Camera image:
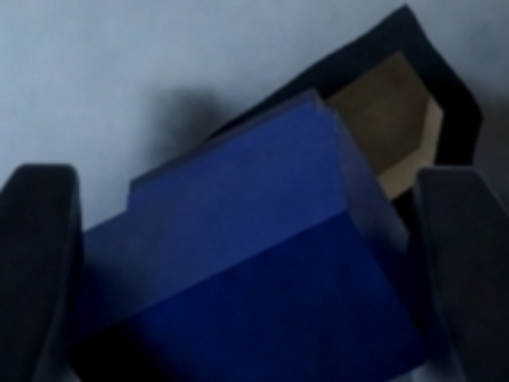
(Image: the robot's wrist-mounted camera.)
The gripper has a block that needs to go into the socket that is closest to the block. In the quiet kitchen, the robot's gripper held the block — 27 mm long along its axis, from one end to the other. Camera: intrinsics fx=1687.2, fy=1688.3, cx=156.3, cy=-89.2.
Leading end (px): [245, 175]
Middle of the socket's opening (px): [340, 163]
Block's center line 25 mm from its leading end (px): [246, 340]
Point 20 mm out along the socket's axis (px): [353, 219]
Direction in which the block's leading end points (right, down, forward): [0.05, -0.28, 0.96]
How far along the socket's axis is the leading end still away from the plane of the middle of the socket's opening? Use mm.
Hard to tell from nearly end-on: probably 0 to 15 mm. A side view would settle it.
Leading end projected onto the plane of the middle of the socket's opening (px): [246, 164]
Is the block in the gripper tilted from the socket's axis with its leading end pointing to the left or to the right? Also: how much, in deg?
Left, 0.8°
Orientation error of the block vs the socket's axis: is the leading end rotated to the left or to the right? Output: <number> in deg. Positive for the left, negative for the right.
0.8
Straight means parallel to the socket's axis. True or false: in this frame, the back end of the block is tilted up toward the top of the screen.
False
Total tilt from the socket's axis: 13.7°
